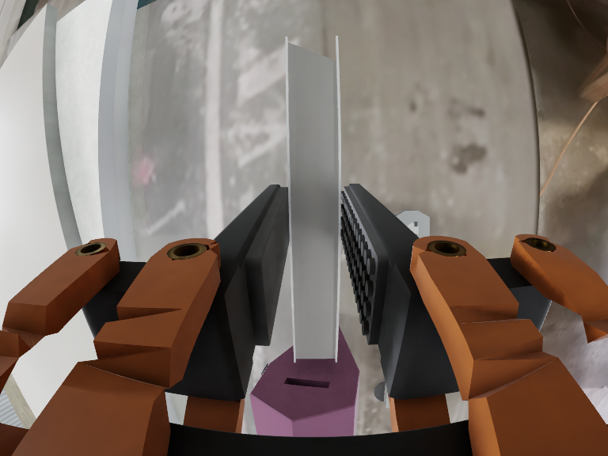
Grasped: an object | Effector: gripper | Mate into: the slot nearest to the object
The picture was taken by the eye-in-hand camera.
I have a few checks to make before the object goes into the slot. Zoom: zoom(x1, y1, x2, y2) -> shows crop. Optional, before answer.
zoom(170, 230, 390, 450)
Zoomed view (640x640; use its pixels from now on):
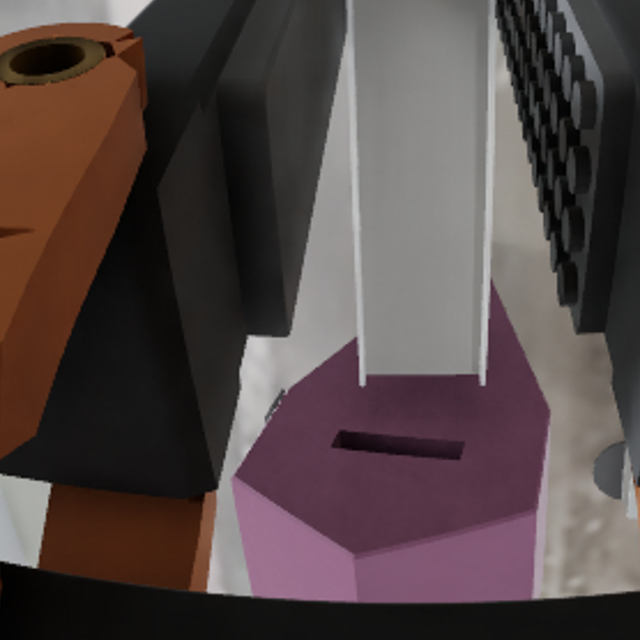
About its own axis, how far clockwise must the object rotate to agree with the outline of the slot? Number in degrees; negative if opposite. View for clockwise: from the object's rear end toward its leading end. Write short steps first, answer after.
Across its leading end, its midline runs from [360, 378] to [484, 377]
Matched to the slot, that would run from [362, 371] to [484, 385]
So it's rolled about 12° anticlockwise
Final answer: +12
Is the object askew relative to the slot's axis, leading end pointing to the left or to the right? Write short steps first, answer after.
Leading end at [422, 379]
50 mm back along its center line: [421, 79]
If it were straight, that would be at [409, 69]
The difference has a component of 11.1 px to the right
At about 7.32 px/mm, that's 11.1 / 7.32 = 1.5 mm
Its rear end leans asin(1.5 / 50) = 2° that way, so its leading end points to the left
Final answer: left
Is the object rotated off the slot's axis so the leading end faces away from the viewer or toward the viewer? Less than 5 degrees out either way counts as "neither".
away
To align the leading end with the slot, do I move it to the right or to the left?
left
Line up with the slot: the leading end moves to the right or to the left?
left
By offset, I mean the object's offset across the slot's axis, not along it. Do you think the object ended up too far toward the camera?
No
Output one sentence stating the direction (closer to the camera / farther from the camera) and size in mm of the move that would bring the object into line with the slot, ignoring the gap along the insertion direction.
Move it 4.0 mm closer to the camera.
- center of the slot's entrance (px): [397, 445]
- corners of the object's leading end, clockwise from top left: [361, 371], [483, 370], [485, 385], [360, 386]
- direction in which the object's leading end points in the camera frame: [0.02, 0.97, 0.23]
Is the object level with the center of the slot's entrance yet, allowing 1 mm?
no
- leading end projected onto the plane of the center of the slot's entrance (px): [424, 429]
